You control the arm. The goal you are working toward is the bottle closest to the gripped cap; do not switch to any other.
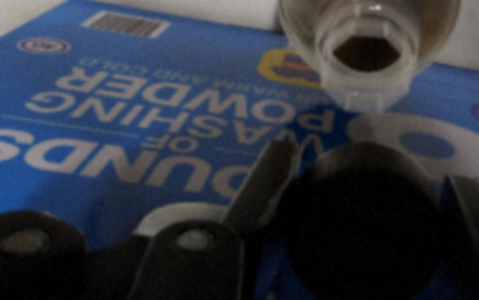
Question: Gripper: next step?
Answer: Tilt the gripped cap's rear end 12° away from the camera, pivoting on its leading end. Move the gripped cap 1.3 mm left and 14.2 mm toward the camera. Then guide it straight on.

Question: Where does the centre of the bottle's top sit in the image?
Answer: (366, 73)

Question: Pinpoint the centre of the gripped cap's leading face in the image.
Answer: (365, 211)

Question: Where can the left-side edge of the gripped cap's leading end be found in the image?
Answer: (291, 208)

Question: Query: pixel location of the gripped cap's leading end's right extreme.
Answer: (438, 214)

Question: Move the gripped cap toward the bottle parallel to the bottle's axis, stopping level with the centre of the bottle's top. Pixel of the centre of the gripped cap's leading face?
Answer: (368, 122)
